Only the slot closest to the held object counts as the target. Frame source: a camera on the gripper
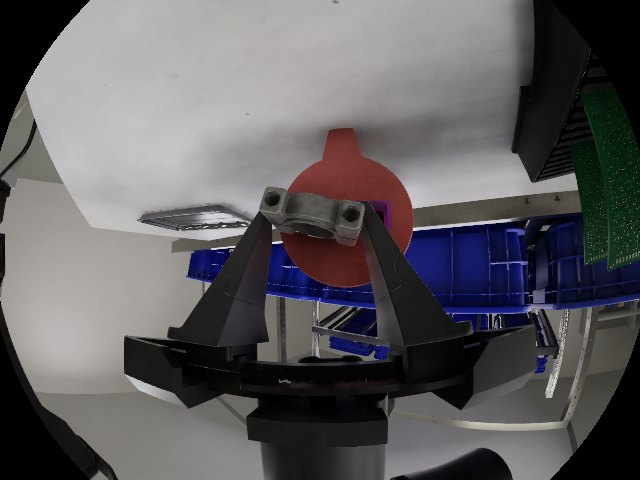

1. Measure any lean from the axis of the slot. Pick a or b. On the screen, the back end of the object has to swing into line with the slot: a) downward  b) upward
a
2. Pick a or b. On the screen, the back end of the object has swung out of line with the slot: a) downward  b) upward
b
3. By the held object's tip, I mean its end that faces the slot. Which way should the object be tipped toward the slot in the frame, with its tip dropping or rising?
rising
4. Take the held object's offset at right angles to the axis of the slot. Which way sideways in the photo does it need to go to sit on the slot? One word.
right
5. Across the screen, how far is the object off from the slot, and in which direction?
16.8 mm to the left
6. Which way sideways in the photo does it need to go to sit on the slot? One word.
right
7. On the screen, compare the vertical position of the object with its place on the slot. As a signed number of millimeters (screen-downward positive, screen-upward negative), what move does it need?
-7.3 mm
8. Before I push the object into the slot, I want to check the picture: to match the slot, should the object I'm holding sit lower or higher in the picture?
higher
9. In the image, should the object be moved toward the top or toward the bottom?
Top
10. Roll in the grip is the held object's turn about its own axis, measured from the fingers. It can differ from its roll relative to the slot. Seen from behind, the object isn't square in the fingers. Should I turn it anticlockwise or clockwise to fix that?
anticlockwise
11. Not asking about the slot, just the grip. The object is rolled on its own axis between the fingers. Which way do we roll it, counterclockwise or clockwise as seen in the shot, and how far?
Counterclockwise, 15°
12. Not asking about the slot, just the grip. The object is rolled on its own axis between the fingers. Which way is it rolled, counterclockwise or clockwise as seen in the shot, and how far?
Clockwise, 15°
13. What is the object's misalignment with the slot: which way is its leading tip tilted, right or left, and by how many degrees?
Left, 6 degrees
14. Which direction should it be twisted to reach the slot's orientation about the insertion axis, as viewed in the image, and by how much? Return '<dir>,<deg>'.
counterclockwise,13
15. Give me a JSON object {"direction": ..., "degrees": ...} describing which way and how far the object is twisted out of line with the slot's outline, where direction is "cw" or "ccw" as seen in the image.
{"direction": "cw", "degrees": 13}
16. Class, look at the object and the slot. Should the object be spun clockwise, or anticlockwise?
anticlockwise
